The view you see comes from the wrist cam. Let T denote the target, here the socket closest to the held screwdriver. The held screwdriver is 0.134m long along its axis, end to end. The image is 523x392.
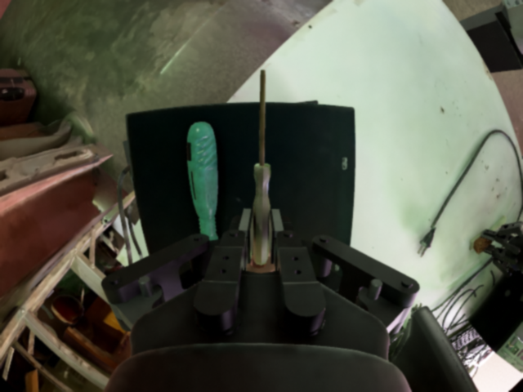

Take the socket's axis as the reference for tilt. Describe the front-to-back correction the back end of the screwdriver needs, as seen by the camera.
Leaning away from the camera

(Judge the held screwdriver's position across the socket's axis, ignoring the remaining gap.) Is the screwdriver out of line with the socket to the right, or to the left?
right
